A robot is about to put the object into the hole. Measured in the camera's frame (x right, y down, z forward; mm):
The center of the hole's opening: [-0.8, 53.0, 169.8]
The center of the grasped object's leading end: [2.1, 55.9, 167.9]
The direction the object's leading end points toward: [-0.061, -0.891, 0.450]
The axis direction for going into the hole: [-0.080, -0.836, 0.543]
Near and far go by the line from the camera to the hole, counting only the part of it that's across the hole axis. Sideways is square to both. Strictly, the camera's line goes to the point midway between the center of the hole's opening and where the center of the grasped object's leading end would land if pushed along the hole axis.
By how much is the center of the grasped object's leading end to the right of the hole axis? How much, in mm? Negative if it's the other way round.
3
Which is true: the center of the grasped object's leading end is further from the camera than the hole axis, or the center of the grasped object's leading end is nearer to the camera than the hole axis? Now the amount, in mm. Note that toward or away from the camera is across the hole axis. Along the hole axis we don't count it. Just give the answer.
0 mm
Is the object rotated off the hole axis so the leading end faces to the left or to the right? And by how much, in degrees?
1° right
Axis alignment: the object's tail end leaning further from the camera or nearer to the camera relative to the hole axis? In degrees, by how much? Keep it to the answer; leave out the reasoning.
6° further
